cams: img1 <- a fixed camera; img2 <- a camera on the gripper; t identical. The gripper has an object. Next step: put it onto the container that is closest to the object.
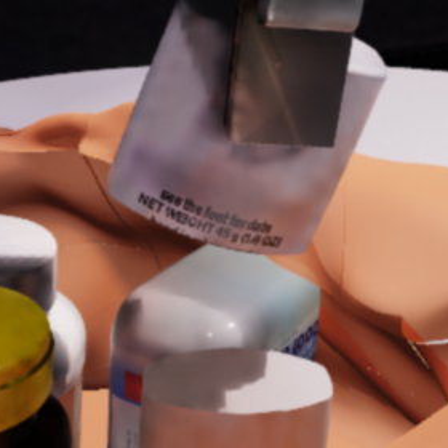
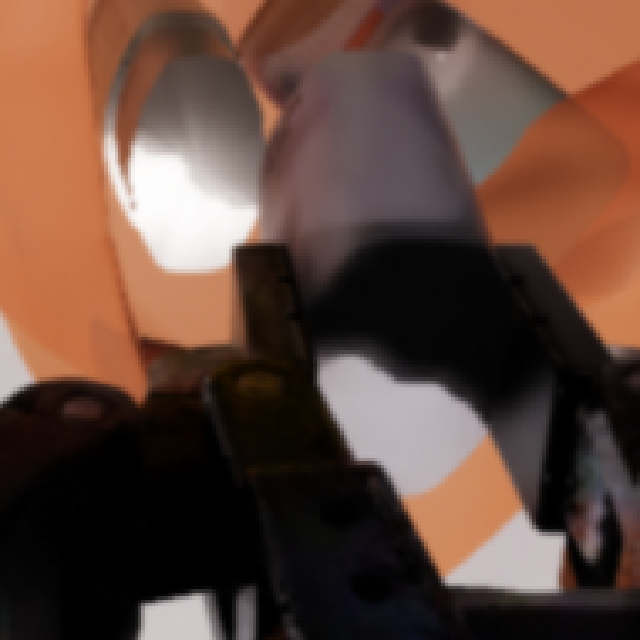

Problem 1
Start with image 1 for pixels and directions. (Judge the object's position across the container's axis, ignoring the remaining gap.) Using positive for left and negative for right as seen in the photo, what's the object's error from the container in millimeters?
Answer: +9 mm

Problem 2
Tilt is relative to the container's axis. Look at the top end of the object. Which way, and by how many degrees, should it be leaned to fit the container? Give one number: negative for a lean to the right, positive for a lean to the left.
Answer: +17°

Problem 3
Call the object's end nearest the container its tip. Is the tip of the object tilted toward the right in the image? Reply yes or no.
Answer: no

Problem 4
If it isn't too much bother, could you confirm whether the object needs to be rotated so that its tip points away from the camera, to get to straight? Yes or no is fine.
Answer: No

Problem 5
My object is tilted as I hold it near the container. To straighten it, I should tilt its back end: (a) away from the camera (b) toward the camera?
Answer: a

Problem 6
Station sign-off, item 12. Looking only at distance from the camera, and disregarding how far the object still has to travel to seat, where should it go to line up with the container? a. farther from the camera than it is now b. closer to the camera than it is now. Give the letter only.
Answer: b
